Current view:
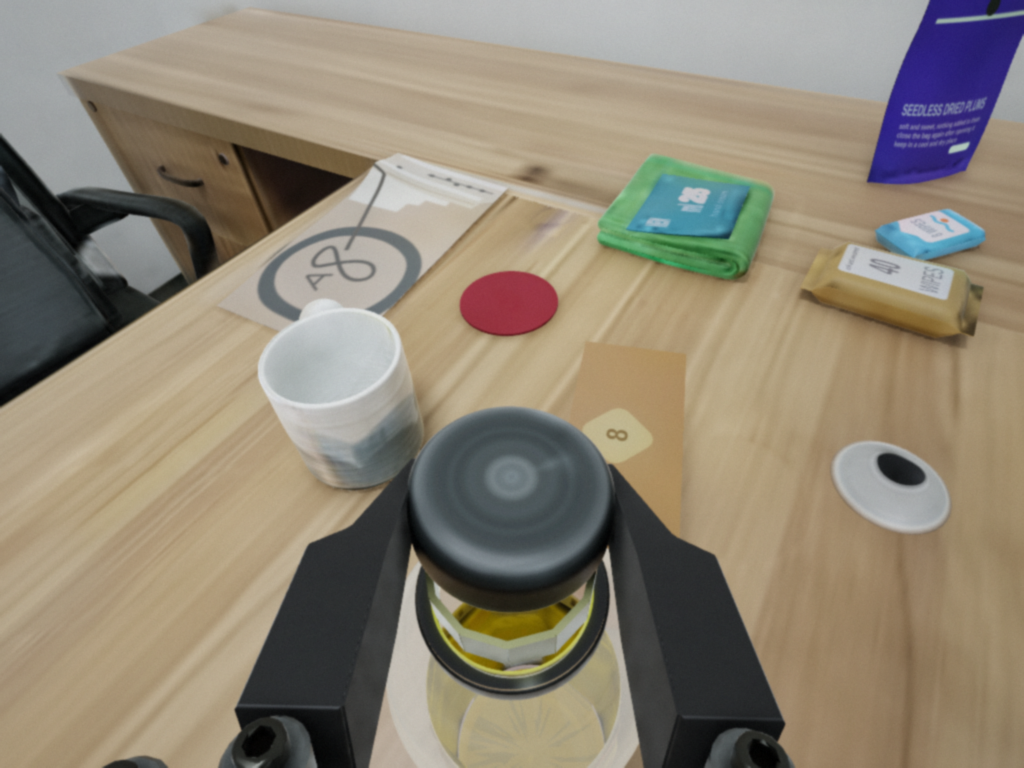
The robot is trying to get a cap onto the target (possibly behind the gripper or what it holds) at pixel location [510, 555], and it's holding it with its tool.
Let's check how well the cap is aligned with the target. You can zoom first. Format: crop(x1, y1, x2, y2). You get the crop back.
crop(200, 300, 630, 730)
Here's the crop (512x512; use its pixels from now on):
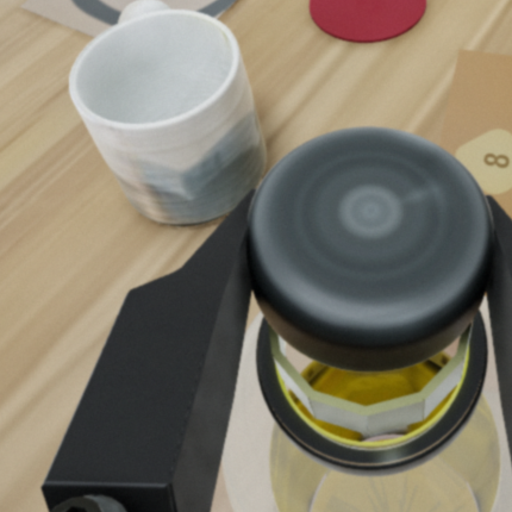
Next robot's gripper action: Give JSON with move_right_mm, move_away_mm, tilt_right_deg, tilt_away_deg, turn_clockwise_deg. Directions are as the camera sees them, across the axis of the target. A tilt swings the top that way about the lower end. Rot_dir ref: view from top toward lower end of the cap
{"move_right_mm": -0.7, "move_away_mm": -7.5, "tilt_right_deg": -4, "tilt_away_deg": -1, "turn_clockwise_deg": 0}
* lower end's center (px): (369, 254)
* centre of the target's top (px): (369, 304)
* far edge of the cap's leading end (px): (359, 161)
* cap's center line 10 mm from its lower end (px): (370, 222)
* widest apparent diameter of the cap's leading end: 239 px
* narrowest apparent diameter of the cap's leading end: 212 px
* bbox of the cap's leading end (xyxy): [249, 161, 488, 373]
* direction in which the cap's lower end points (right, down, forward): [-0.02, 0.69, 0.72]
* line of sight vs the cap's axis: 30.4°
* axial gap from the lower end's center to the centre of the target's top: 3.2 mm
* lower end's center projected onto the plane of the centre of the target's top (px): (370, 263)
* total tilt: 4.0°
